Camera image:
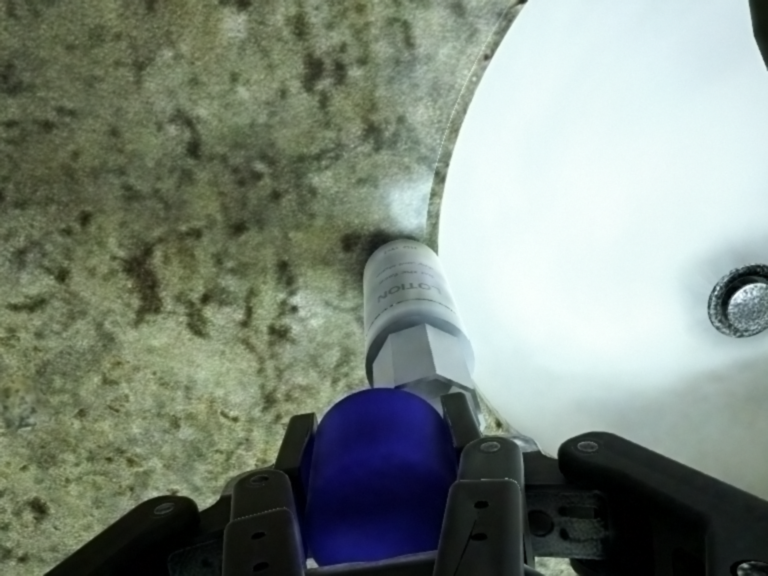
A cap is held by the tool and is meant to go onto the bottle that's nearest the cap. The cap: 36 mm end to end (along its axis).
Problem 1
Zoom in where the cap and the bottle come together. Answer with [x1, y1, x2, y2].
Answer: [200, 216, 560, 576]
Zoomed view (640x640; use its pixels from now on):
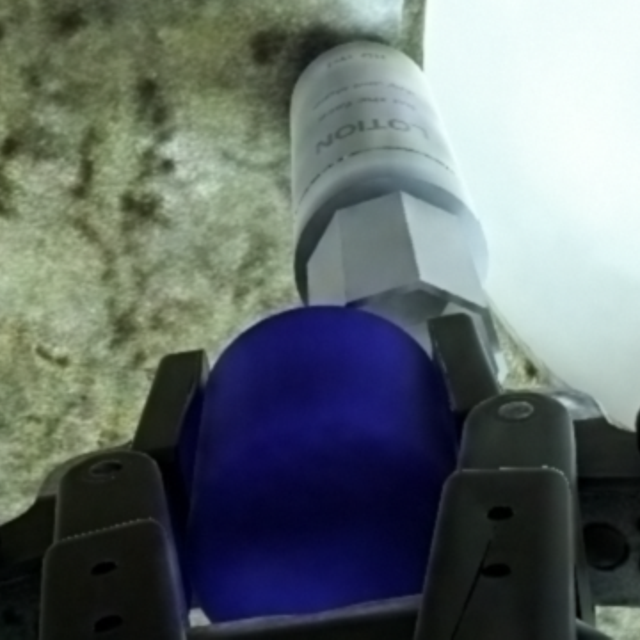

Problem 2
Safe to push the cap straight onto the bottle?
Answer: No. Move the cap 13.9 mm right. Then guide it straight on.
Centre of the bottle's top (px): [410, 368]
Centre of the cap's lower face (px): [323, 413]
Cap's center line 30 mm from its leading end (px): [328, 552]
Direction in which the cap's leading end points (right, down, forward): [-0.02, -0.34, 0.94]
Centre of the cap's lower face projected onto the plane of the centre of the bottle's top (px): [321, 384]
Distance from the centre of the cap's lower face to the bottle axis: 14.0 mm
